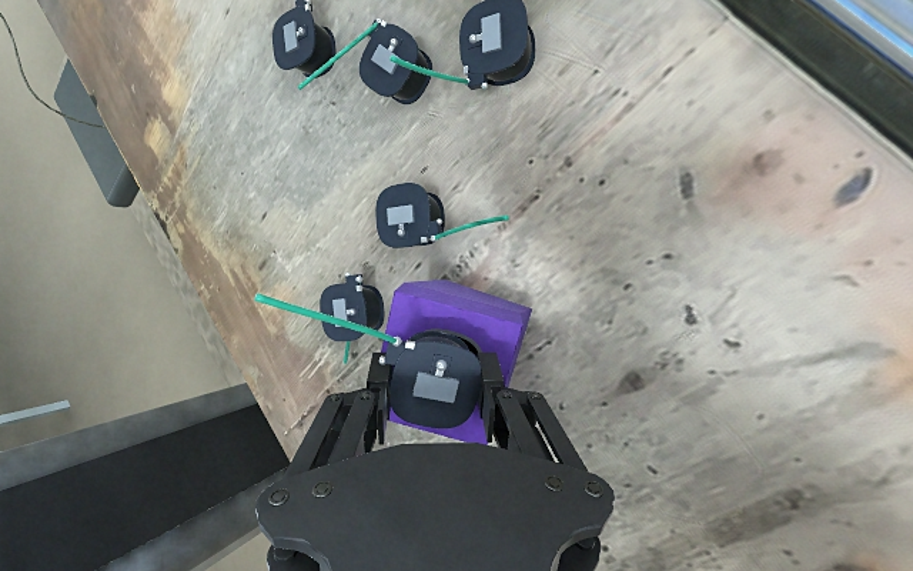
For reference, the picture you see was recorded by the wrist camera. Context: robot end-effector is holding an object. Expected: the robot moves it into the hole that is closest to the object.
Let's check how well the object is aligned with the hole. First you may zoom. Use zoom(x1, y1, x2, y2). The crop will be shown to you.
zoom(370, 290, 560, 480)
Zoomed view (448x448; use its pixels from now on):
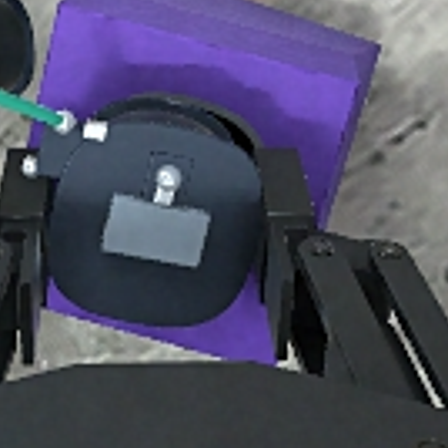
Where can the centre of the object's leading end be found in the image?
[152, 179]
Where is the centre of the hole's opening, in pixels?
[174, 183]
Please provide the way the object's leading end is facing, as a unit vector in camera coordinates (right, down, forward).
[-0.08, -0.19, 0.98]
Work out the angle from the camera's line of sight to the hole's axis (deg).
23.5°
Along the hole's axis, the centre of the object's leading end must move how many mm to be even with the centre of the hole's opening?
5.5 mm
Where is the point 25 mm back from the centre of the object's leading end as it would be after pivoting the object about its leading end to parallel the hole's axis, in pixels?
[130, 238]
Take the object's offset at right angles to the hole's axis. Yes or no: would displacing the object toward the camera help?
No
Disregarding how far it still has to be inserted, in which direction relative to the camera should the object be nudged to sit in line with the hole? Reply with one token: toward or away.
away
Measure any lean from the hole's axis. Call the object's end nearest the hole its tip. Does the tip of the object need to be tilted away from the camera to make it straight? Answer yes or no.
no
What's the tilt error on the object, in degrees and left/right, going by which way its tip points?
9.1° left
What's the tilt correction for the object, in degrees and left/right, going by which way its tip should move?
9.1° right
